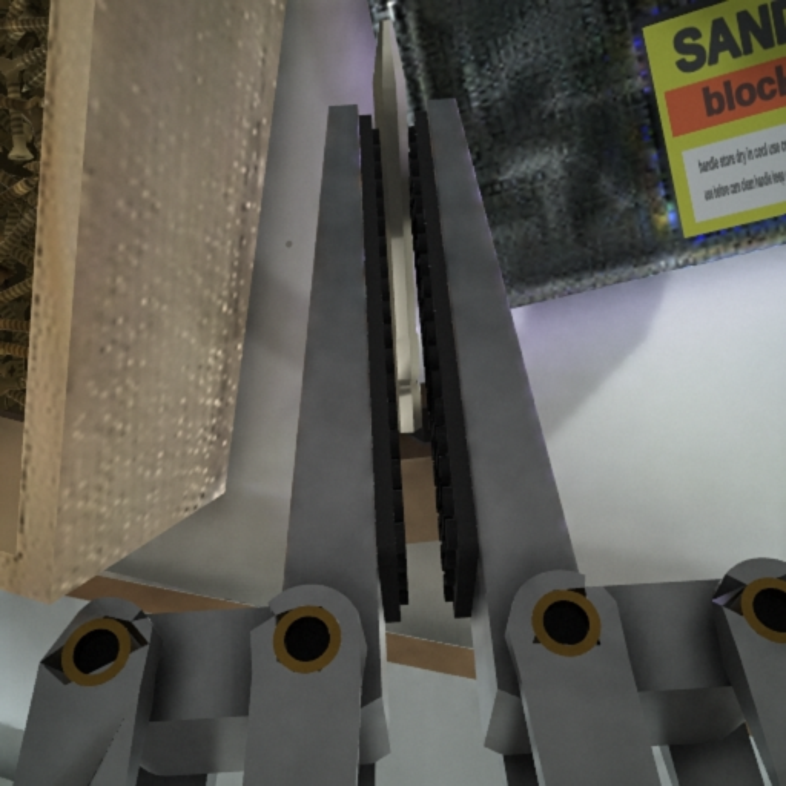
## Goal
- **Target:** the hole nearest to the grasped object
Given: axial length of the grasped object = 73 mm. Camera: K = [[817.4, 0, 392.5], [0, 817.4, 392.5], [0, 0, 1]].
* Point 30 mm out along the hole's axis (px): (416,305)
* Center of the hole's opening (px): (431,423)
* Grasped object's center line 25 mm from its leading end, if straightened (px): (391,327)

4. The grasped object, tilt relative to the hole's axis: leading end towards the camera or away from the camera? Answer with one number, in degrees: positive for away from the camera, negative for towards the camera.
-14

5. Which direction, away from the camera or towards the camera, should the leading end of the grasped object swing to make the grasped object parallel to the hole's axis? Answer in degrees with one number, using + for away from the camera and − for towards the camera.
14
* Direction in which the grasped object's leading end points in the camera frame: [0.05, 0.86, 0.51]

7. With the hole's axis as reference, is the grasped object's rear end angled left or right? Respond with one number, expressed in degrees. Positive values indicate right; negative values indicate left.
5

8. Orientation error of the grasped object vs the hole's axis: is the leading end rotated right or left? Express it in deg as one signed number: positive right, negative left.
-5
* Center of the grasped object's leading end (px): (406,424)
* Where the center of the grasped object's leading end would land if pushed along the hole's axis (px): (407,427)
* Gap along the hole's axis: 0.8 mm
